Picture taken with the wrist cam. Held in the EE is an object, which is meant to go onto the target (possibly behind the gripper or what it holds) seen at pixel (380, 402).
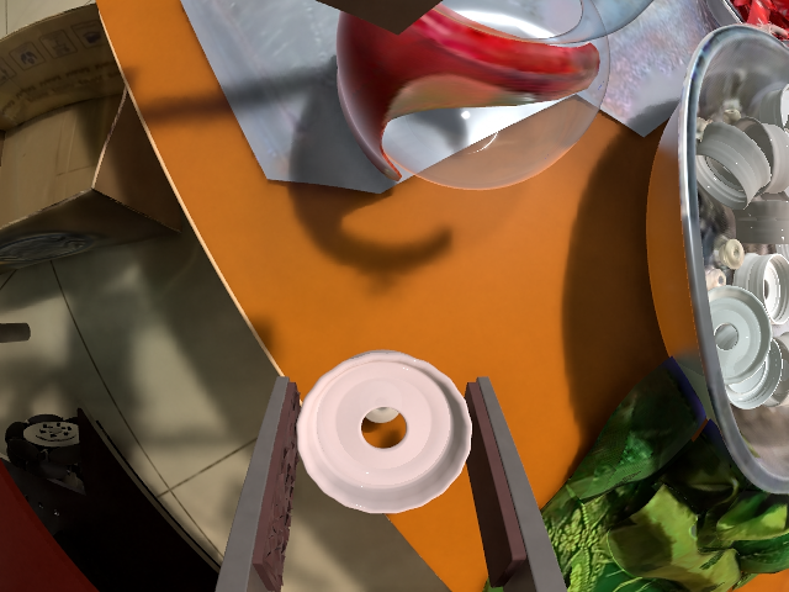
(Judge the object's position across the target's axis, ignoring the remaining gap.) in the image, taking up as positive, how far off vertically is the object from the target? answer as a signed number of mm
+3.3 mm

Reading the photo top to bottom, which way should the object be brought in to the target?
Toward the bottom

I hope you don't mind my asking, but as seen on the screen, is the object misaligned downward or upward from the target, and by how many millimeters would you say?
Upward, 3.3 mm

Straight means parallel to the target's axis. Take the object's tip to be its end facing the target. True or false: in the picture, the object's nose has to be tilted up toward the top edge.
False

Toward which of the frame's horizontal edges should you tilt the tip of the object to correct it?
Toward the bottom edge
